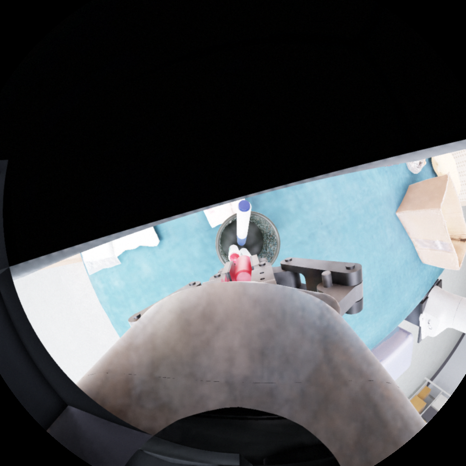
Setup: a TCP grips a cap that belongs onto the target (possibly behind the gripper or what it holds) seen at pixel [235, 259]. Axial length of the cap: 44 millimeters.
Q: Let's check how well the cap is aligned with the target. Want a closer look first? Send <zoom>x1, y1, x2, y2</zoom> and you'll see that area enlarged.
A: <zoom>190, 190, 290, 290</zoom>
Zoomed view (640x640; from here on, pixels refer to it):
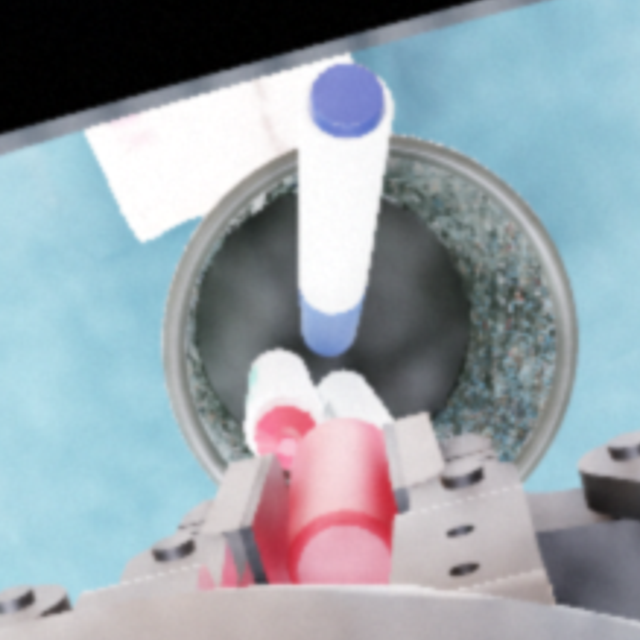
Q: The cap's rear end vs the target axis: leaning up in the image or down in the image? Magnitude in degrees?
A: down, 7°
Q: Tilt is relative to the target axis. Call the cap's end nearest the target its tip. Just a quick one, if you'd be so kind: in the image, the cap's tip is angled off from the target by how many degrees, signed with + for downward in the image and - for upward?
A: -7°
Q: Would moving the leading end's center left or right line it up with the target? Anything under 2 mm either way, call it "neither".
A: left
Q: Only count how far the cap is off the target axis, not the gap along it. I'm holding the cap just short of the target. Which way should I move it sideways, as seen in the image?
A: Left.
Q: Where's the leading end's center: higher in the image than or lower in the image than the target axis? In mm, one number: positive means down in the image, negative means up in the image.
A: -0.1
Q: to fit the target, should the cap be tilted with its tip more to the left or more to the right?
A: left
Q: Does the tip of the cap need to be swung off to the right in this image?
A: No.
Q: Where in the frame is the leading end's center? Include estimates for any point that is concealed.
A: (346, 470)
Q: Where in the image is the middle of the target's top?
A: (288, 446)
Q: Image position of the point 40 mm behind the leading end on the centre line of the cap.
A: (345, 557)
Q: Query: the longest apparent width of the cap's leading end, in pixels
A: 111 px
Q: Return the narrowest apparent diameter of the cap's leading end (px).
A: 106 px
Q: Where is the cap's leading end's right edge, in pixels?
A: (402, 471)
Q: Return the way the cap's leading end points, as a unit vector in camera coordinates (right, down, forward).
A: [0.06, -0.12, 0.99]
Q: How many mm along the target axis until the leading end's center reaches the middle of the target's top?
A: Hard to tell when looking along the axis: about 21 to 44 mm. A look from the side would help.
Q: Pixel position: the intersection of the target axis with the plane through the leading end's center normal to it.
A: (298, 471)
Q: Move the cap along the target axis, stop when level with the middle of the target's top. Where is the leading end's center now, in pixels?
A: (330, 445)
